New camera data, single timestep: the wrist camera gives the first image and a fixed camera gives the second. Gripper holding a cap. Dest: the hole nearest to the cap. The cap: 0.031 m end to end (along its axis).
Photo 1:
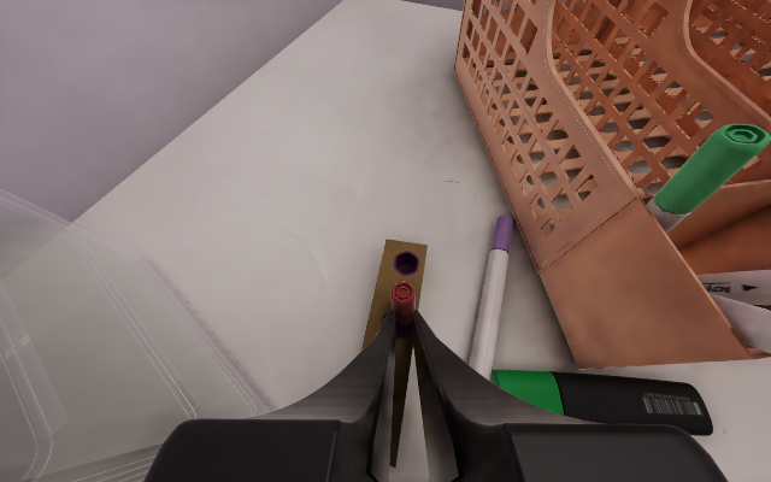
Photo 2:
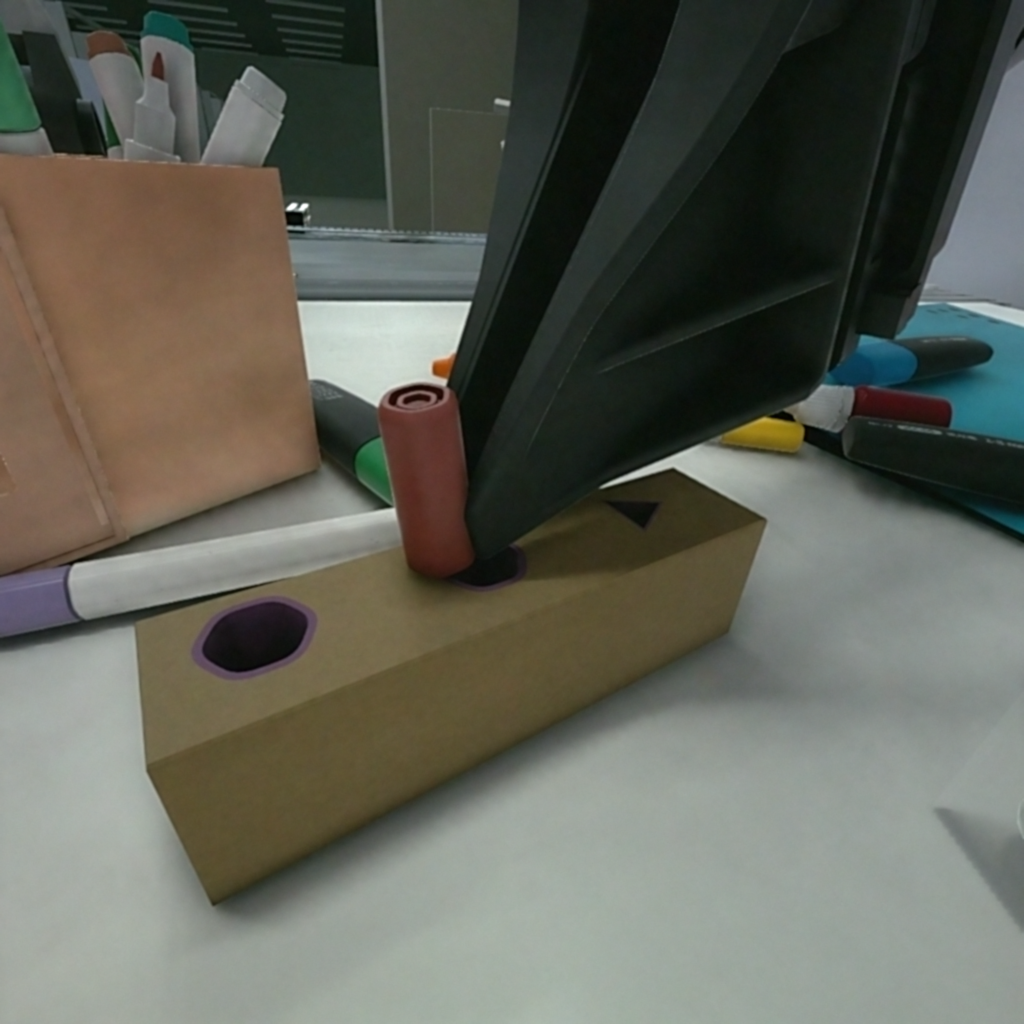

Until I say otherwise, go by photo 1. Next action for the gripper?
Tilt the cap's top 8° toward the bottom of the picture, pivoting on its lower end. Move the cap 4.8 mm to the left and 5.3 mm toward the bottom of the picture. Then guide it straight in.
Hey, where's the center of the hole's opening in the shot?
(395, 324)
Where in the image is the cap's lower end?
(403, 314)
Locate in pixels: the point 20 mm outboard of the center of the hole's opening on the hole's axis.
(394, 317)
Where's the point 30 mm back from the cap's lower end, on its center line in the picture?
(403, 292)
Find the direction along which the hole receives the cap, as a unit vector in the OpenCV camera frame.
[0.06, 0.46, 0.88]
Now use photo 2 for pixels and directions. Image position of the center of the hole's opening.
(481, 560)
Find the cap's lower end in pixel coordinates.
(441, 554)
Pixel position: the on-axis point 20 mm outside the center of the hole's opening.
(484, 461)
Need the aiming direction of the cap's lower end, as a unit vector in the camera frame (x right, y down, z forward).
[0.04, 0.80, 0.61]
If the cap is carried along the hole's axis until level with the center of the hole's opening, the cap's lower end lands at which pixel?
(441, 559)
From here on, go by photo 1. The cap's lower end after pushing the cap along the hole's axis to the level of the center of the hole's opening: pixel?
(403, 315)
